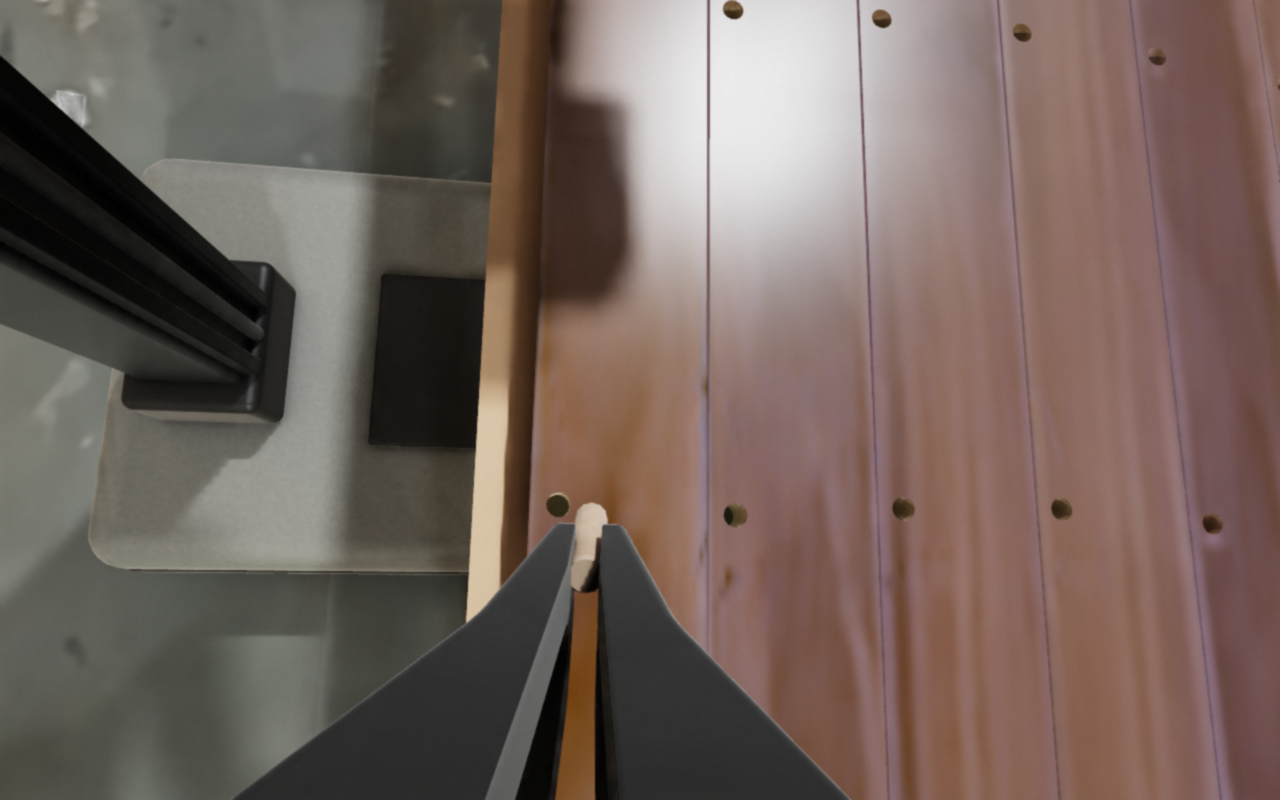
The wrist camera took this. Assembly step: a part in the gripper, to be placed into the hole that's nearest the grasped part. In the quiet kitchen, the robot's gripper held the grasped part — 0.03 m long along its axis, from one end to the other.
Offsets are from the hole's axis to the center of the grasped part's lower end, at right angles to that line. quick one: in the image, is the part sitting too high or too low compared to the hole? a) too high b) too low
b
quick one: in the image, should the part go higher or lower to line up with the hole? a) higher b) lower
a
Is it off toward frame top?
No
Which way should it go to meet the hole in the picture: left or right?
Left
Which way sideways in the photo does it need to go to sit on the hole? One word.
left
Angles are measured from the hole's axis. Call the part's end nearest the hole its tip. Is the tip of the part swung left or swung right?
It's swung right.
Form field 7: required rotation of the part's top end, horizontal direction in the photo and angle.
Right, 5°
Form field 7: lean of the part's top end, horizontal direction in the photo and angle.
Left, 5°
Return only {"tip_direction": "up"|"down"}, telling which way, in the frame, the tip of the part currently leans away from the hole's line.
{"tip_direction": "up"}
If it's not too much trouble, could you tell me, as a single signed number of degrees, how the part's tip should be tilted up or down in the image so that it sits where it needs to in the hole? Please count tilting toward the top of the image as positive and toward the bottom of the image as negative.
-17°
